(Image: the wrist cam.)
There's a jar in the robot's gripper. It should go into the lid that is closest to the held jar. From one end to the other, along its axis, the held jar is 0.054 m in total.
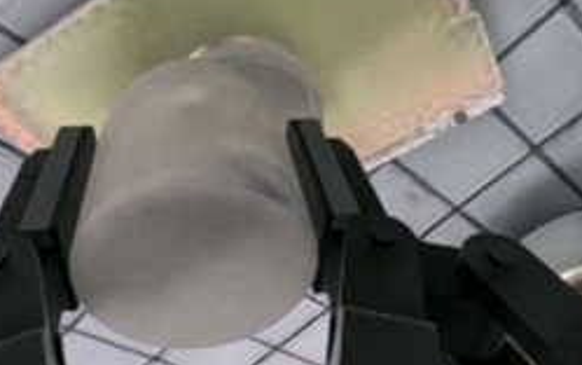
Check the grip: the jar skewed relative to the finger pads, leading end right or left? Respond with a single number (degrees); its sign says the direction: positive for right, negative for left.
0
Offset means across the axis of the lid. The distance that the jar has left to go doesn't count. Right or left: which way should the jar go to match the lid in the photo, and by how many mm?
Right, 15 mm
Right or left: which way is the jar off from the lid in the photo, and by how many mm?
Left, 15 mm
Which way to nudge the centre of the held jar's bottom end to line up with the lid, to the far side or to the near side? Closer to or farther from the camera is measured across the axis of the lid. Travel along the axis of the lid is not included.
Far side
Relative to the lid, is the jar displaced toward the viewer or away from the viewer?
Toward the viewer
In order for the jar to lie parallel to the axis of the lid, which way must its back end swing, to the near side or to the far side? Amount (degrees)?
0 degrees
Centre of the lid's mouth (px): (245, 129)
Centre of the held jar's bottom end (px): (192, 127)
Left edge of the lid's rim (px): (171, 137)
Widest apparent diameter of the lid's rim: 147 px
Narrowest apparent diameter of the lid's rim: 123 px
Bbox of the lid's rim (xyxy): [171, 61, 317, 185]
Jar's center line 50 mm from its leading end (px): (197, 264)
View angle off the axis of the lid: 33 degrees
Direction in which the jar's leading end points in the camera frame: [-0.10, -0.56, 0.82]
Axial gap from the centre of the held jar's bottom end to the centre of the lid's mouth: 2 mm
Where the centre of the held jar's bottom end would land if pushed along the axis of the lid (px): (192, 123)
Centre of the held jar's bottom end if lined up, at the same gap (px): (246, 133)
